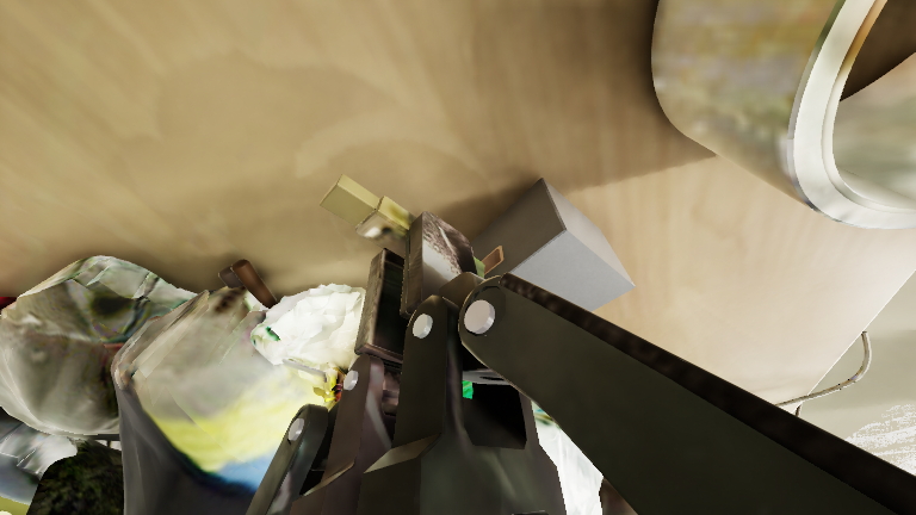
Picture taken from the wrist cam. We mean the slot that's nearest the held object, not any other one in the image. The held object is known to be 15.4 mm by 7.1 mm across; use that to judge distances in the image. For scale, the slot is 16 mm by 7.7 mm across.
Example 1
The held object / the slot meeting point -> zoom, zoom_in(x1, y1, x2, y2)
zoom_in(350, 150, 550, 350)
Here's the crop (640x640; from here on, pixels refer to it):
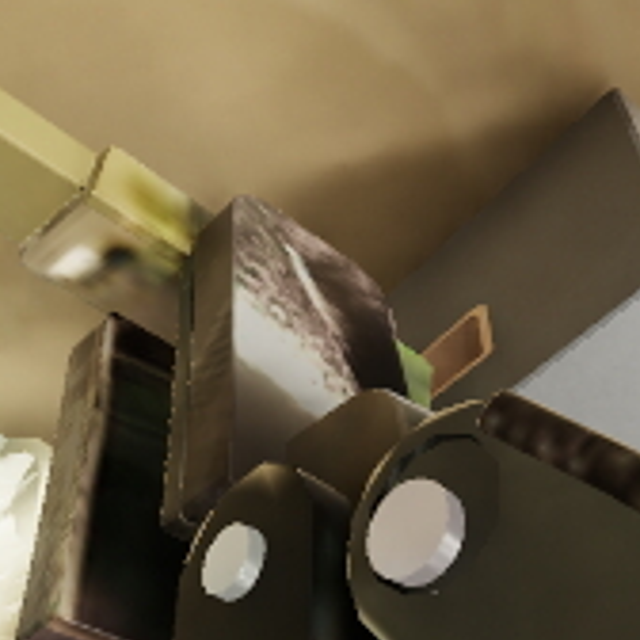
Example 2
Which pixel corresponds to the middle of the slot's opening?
[433, 370]
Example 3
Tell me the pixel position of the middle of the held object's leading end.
[383, 407]
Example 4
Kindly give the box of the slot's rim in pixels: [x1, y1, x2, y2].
[388, 310, 483, 429]
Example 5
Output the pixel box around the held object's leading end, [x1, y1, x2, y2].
[335, 360, 433, 452]
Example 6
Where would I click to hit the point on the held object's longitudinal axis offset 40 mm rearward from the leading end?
[94, 225]
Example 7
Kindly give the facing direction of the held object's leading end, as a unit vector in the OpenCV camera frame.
[0.71, 0.47, 0.52]
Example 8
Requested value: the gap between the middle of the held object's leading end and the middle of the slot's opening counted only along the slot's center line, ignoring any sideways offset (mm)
3 mm
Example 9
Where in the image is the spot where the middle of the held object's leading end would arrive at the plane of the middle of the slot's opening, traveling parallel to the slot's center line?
[403, 419]
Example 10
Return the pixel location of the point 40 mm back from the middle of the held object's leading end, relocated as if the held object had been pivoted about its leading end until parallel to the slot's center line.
[81, 228]
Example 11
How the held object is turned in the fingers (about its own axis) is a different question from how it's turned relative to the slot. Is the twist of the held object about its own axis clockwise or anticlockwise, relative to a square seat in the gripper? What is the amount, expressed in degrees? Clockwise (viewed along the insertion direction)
Clockwise, 15°
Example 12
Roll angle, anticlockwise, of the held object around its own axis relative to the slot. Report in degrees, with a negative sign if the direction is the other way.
-13
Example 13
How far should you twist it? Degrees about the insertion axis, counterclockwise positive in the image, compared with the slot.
+13
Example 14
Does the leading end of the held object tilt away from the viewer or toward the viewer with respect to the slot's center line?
Away
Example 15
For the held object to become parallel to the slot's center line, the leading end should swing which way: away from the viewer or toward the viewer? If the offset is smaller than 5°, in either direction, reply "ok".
Toward
